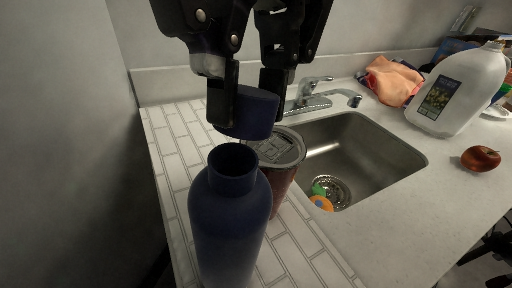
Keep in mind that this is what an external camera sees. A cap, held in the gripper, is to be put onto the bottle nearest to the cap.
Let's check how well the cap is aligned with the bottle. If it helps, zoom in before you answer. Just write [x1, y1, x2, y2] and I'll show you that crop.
[180, 50, 340, 210]
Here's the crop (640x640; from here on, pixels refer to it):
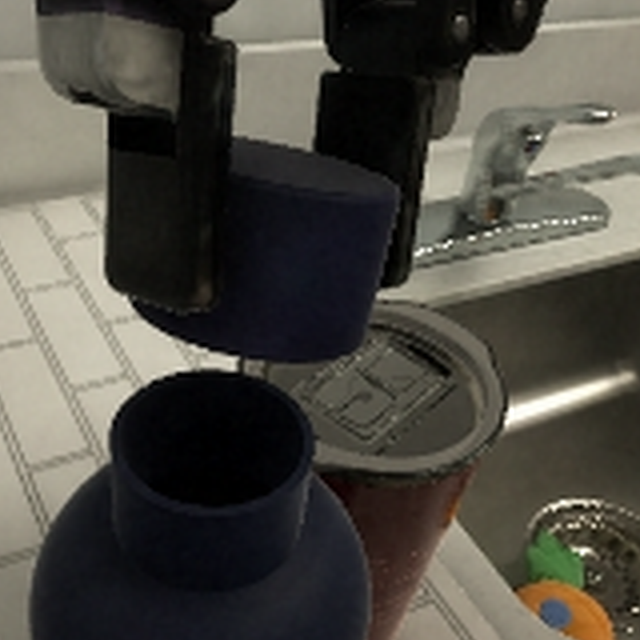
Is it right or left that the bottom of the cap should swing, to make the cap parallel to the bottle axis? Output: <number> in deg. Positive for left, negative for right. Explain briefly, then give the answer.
Bottom at [248, 315]
20 mm back along its center line: [269, 205]
If it were straight, that would be at [256, 216]
The difference has a component of 12.5 px right
At about 6.08 px/mm, that's 12.5 / 6.08 = 2.1 mm
Its top leans asin(2.1 / 20) = 6° that way, so its bottom points left
Final answer: -6
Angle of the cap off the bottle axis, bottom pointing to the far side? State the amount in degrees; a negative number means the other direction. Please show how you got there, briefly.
If it were straight, the cap would be seen about 53° from end-on
It's seen about 71° from end-on
Its top leans 71 - 53 = 18° to the far side, so its bottom points to the near side
Final answer: -18
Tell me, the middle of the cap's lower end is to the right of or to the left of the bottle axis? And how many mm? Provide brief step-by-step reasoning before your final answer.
Bottom at [248, 315], bottle at [213, 435]
Gap along the axis ≈ 17.1 mm
Pushed straight on, it lands at [242, 386]
Its miss has a component of 25.0 px right
Scale that way ≈ 5.44 px/mm
Offset = 25.0 / 5.44 = 4.6 mm
Final answer: 4.6 mm right
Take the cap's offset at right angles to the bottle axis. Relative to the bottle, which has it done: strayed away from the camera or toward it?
away
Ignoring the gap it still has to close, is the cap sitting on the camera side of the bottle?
No
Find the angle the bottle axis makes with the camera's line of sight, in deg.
45
